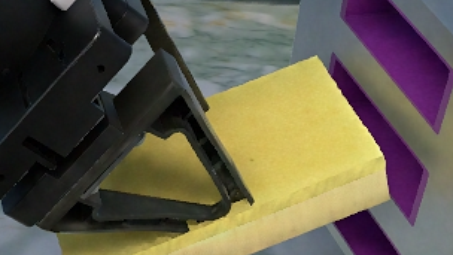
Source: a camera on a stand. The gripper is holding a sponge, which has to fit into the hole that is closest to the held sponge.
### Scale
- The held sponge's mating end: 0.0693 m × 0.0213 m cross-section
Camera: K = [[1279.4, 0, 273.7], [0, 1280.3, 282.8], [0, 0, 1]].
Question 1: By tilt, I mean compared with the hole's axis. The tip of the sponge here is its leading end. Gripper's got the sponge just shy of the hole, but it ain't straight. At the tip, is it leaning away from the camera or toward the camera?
Toward
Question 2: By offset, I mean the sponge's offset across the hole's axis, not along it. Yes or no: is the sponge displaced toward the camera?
No
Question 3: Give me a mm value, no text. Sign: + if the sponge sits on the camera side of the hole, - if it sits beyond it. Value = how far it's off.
-1.9
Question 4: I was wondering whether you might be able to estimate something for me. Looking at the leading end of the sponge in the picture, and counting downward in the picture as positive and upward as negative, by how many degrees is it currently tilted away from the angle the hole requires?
-12.7°
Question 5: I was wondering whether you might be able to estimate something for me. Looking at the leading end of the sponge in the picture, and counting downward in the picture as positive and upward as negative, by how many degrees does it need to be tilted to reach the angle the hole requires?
+12.7°
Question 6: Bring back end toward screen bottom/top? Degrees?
Toward screen top, 12.7°
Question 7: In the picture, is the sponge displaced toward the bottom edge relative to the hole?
No
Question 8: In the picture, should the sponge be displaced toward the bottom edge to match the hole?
Yes
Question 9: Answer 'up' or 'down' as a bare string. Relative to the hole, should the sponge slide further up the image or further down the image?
down
